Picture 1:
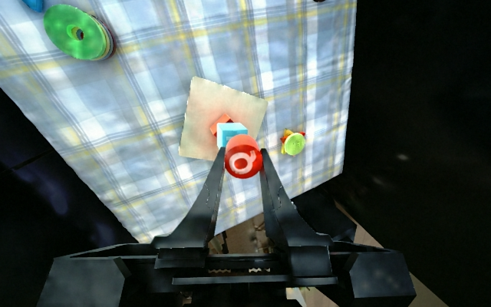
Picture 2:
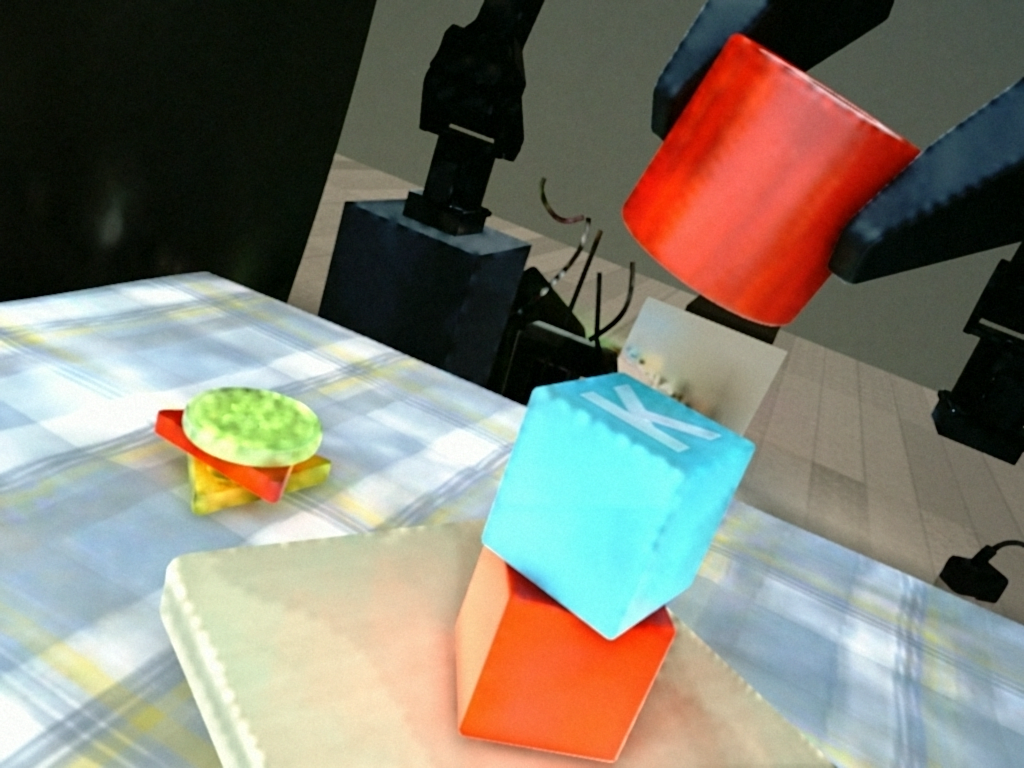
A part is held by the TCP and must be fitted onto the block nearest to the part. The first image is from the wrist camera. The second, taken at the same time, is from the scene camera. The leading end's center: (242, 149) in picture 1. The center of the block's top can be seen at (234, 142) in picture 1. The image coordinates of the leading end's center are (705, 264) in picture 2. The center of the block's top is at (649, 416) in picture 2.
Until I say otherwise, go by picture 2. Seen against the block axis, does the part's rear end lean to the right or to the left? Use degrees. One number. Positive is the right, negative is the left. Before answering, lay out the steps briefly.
Leading end at (705, 264)
20 mm back along its center line: (790, 147)
If it were straight, that would be at (759, 131)
The difference has a component of 34.0 px to the right
At about 7.25 px/mm, that's 34.0 / 7.25 = 4.7 mm
Its rear end leans asin(4.7 / 20) = 14° that way, so its leading end points to the left
Final answer: 14

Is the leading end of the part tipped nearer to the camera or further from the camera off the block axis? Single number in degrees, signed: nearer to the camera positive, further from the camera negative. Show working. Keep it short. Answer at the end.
If it were straight, the part would be seen about 82° from end-on
It's seen about 75° from end-on
Its rear end leans 82 - 75 = 7° nearer to the camera, so its leading end points further from the camera
Final answer: -7

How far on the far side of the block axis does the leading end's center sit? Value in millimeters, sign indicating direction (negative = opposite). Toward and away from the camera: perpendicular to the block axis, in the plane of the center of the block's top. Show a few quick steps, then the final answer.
Picture 2: leading end at (705, 264), block at (649, 416)
Picture 1: leading end at (242, 149), block at (234, 142)
Let g be the gap along the axis, d the offset away from picture 2's camera, and s the offset to the right in picture 2
s ≈ -0.8 mm
In picture 2 it looks 24.4 mm out along the axis: 0.95 g + 0.33 d = 24.4
In picture 1 it looks 9.3 mm out along the axis: 0.43 g + 0.87 d - 0.22 s = 9.3
Solving: g = 26.6 mm, d = -2.7 mm
Final answer: -2.7
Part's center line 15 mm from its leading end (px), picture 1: (242, 155)
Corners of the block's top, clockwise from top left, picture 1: (221, 130), (248, 129), (246, 153), (221, 155)
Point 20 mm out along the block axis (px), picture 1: (240, 149)
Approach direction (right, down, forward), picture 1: [-0.32, -0.41, 0.86]
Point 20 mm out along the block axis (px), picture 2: (694, 304)
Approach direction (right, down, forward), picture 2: [-0.30, 0.89, 0.35]
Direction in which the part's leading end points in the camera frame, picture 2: [-0.47, 0.74, 0.48]
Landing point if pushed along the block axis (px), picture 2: (642, 419)
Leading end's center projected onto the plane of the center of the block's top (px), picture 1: (234, 140)

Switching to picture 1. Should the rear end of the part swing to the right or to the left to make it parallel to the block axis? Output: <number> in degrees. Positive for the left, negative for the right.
-15

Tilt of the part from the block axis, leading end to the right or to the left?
Right
